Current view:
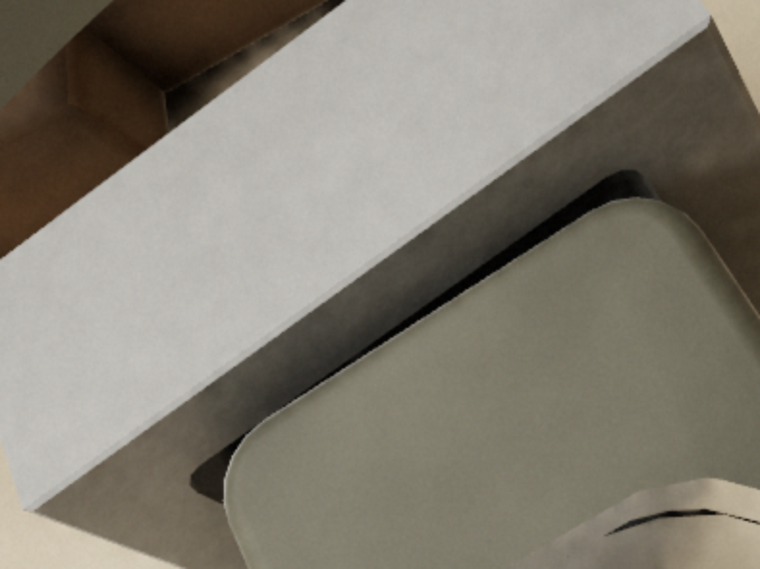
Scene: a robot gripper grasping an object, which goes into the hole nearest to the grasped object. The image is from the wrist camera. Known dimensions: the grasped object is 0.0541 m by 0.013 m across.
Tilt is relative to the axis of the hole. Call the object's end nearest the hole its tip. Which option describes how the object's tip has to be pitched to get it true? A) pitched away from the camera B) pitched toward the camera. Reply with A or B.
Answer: A
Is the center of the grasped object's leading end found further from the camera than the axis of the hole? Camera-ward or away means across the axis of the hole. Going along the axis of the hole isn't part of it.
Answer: no
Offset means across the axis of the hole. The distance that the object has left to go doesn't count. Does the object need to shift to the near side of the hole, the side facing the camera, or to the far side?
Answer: far
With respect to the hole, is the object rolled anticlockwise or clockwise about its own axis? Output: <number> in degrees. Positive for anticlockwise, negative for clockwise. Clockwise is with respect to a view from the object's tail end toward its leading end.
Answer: -4
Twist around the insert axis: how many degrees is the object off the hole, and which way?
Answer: 4°, clockwise
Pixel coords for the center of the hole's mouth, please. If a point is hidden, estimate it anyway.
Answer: (435, 354)
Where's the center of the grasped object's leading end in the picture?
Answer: (441, 330)
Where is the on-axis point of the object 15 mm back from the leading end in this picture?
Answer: (507, 450)
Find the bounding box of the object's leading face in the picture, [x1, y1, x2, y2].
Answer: [231, 187, 644, 462]
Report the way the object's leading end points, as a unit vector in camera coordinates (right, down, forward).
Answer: [-0.46, -0.79, 0.41]
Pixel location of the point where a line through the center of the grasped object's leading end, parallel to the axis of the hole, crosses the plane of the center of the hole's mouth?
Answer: (432, 312)
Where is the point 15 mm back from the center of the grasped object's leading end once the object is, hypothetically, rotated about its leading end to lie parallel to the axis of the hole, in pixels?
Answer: (504, 445)
